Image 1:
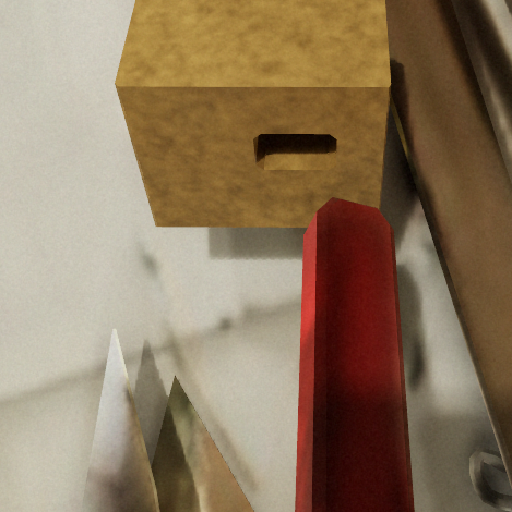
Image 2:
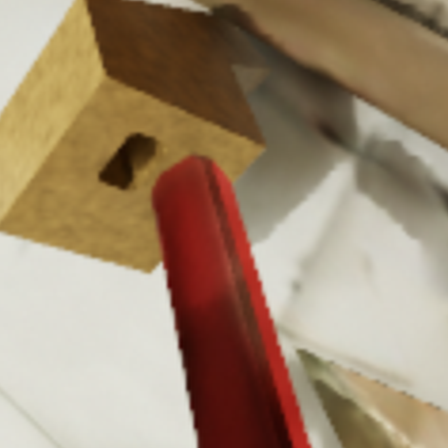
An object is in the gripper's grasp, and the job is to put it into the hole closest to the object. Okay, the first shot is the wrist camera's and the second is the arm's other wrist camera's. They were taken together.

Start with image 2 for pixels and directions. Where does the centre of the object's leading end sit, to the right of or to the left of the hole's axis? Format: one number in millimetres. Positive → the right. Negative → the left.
14.2

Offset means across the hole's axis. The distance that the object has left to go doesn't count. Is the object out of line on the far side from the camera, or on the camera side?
On the camera side, 5.2 mm.

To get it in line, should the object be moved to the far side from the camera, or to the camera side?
To the far side from the camera, 5.2 mm.

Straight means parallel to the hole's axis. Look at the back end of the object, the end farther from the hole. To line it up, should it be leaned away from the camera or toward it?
Away

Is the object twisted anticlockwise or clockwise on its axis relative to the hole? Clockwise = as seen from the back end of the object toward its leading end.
clockwise

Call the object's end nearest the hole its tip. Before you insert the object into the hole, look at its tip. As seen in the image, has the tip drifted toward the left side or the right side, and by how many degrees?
The right side, 4 degrees

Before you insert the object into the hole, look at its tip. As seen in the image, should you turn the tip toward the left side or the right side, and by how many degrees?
The left side, 4 degrees
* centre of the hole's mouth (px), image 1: [295, 152]
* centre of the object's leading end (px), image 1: [348, 214]
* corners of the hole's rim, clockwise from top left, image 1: [252, 133], [337, 134], [336, 169], [256, 169]
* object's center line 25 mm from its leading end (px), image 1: [349, 295]
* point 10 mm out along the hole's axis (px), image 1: [294, 182]
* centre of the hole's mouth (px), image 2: [133, 163]
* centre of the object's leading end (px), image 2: [187, 174]
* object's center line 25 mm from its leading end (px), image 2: [201, 236]
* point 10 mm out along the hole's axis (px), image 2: [140, 185]
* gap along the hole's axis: 16.1 mm
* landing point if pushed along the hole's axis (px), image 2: [174, 137]
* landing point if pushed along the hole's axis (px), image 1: [347, 166]

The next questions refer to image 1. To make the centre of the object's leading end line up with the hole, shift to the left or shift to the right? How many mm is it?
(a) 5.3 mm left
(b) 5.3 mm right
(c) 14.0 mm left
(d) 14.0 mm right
c

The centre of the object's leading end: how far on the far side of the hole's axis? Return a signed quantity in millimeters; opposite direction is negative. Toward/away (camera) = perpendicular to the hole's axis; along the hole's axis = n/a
5.6

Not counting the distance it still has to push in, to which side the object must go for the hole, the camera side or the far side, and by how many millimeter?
To the camera side, 5.6 mm.
